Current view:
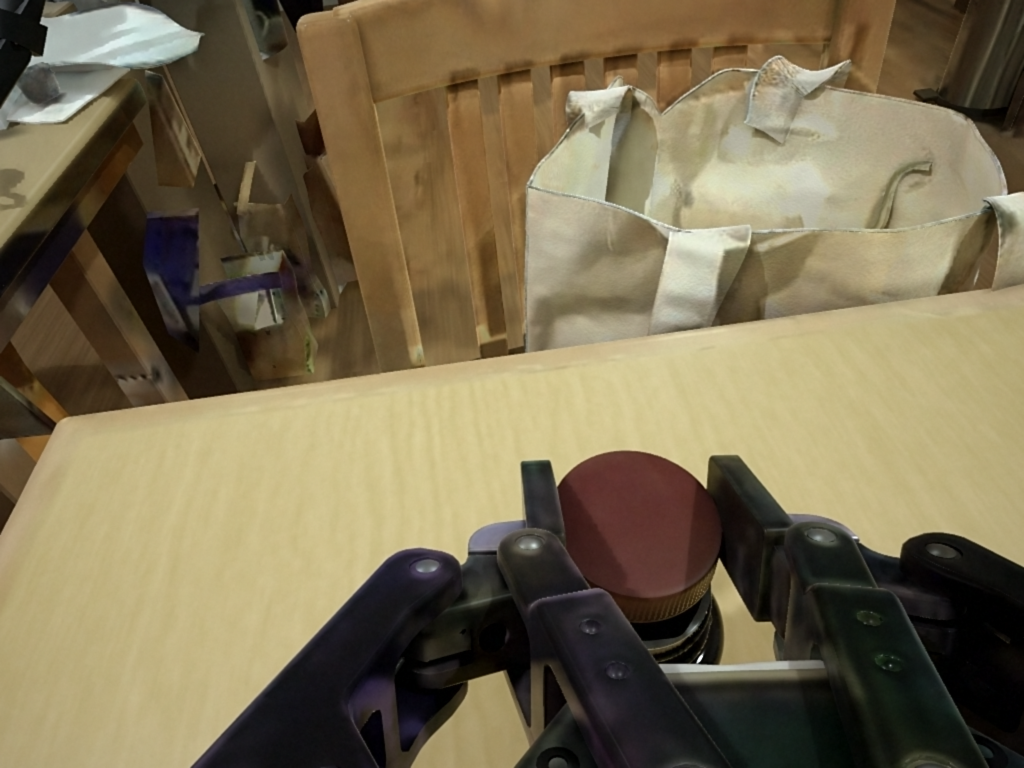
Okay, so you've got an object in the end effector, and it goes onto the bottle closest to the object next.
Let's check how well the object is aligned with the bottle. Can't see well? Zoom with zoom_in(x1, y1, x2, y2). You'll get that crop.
zoom_in(530, 430, 790, 690)
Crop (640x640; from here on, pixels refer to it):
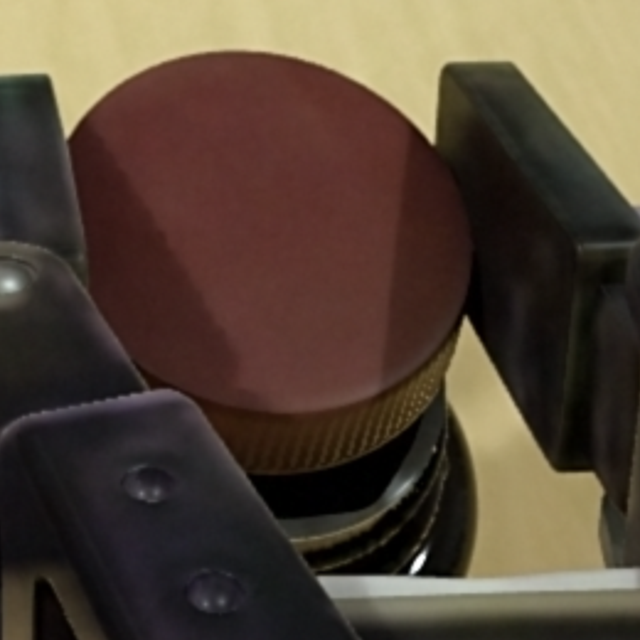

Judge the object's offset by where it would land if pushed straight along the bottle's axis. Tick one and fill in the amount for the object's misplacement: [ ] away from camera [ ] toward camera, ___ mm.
Away from camera, 6.1 mm

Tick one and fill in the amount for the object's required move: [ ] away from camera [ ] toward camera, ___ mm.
Toward camera, 6.1 mm

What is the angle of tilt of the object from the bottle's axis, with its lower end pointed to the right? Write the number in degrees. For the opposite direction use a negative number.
-5

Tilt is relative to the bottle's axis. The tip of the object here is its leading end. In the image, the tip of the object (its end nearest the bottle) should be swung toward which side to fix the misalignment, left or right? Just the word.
right

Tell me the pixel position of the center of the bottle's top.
[265, 366]

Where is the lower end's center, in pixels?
[245, 273]

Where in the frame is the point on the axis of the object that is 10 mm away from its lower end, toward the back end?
[258, 219]

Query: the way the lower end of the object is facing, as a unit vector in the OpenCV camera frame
[0.01, 0.69, 0.73]

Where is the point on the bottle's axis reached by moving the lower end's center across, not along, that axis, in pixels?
[269, 331]
